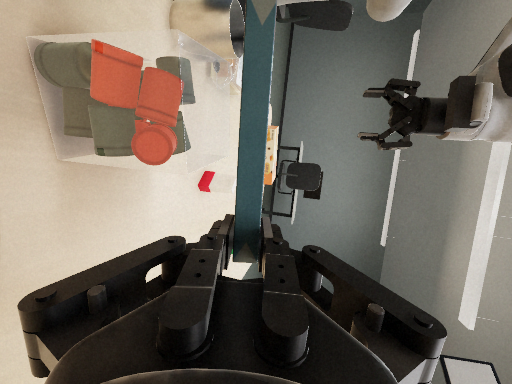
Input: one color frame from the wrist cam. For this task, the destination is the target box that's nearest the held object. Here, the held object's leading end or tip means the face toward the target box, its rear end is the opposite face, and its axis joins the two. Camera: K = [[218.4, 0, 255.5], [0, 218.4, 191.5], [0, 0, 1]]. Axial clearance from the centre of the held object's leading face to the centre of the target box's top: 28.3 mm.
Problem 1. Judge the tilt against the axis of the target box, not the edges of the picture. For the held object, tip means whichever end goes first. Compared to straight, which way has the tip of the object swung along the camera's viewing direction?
Toward the camera

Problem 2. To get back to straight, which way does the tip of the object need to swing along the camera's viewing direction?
Away from the camera

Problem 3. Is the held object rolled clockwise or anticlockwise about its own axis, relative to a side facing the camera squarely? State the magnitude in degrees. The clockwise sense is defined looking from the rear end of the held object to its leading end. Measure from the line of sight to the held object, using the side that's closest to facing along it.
anticlockwise, 1 degree

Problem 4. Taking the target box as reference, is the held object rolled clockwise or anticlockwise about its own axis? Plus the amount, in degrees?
clockwise, 7 degrees

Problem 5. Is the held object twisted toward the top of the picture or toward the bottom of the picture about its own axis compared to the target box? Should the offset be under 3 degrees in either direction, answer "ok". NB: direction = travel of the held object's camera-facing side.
up

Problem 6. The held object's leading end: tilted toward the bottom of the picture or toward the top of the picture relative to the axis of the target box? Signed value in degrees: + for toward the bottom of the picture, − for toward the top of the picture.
-1

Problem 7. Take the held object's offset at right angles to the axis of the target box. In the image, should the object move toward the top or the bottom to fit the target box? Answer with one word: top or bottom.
top
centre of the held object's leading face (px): x=245, y=143
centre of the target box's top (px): x=211, y=111
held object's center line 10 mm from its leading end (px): x=257, y=144
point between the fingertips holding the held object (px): x=246, y=232
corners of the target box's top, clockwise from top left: x=177, y=27, x=230, y=61, x=230, y=156, x=186, y=176
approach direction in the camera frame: [-0.97, -0.12, 0.22]
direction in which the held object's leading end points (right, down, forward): [-1.00, -0.08, 0.02]
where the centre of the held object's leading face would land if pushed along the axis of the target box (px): x=211, y=141
